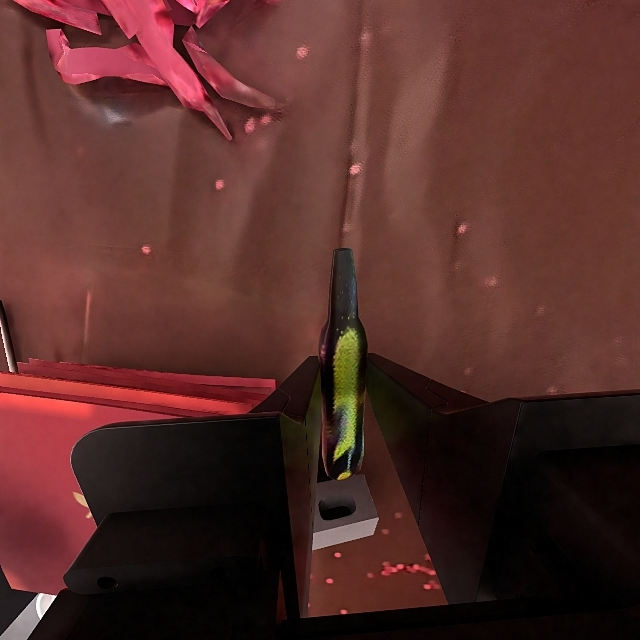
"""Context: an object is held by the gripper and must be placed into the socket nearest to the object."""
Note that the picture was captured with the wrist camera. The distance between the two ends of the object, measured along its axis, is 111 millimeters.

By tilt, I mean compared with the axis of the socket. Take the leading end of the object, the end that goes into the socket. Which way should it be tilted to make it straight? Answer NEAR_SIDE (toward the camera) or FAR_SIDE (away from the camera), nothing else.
FAR_SIDE

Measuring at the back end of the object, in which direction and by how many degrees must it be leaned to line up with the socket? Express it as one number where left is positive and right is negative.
-5°

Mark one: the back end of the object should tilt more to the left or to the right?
right

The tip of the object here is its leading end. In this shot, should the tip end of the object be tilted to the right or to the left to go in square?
It should be tilted to the left.
